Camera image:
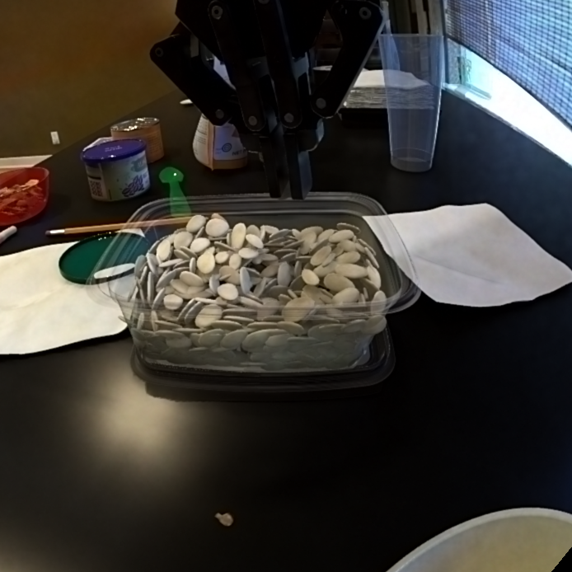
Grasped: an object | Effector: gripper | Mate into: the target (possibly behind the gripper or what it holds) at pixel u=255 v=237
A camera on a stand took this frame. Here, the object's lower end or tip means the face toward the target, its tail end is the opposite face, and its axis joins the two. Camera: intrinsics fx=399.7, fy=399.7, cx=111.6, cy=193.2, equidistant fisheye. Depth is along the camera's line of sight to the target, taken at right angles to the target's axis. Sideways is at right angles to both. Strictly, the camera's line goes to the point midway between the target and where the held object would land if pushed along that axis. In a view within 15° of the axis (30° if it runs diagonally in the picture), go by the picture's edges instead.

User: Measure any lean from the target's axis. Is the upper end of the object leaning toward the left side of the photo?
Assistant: Yes
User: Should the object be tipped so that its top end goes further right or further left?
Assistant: right
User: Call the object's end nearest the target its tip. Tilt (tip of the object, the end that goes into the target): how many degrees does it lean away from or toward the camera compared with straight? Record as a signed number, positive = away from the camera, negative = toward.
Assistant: 7°
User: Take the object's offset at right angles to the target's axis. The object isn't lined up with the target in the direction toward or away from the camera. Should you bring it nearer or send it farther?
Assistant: Farther
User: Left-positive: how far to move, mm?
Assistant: 20.1 mm
